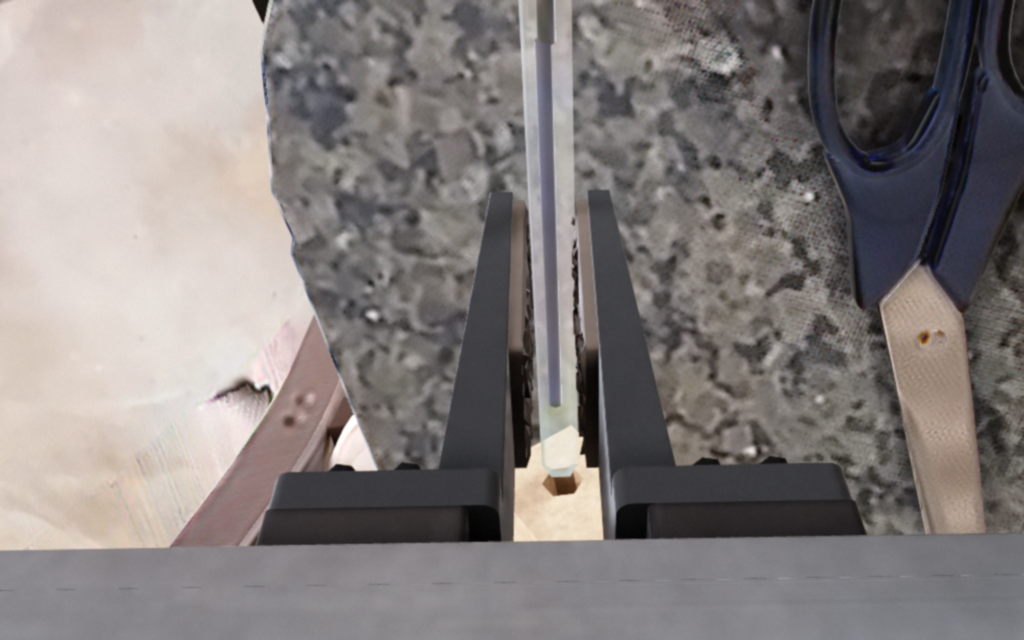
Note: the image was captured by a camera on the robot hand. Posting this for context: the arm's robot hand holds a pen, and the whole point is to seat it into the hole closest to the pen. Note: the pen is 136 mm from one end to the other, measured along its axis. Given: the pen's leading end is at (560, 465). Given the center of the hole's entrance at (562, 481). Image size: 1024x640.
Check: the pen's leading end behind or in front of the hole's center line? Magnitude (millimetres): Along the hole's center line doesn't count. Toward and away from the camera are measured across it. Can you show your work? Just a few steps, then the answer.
Leading end at (560, 465), hole at (562, 481)
Gap along the axis ≈ 3.7 mm
Pushed straight in, it lands at (562, 476)
Its miss has a component of 4.9 px away from the viewer
Scale that way ≈ 3.31 px/mm
Offset = 4.9 / 3.31 = 1.5 mm
Final answer: 1.5 mm behind
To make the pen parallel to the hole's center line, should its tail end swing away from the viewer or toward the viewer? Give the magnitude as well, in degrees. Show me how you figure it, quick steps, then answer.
Leading end at (560, 465)
50 mm back along its center line: (554, 295)
If it were straight, that would be at (521, 287)
The difference has a component of 12.5 px toward the viewer
At about 3.13 px/mm, that's 12.5 / 3.13 = 4.0 mm
Its tail end leans asin(4.0 / 50) = 5° that way, so its leading end points away from the viewer
Final answer: 5° away
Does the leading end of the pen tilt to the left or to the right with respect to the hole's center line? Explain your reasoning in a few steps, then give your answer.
Leading end at (560, 465)
50 mm back along its center line: (554, 295)
If it were straight, that would be at (521, 287)
The difference has a component of 30.0 px to the right
At about 5.23 px/mm, that's 30.0 / 5.23 = 5.7 mm
Its tail end leans asin(5.7 / 50) = 7° that way, so its leading end points to the left
Final answer: left
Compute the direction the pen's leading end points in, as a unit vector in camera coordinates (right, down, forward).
[0.05, 0.74, 0.67]
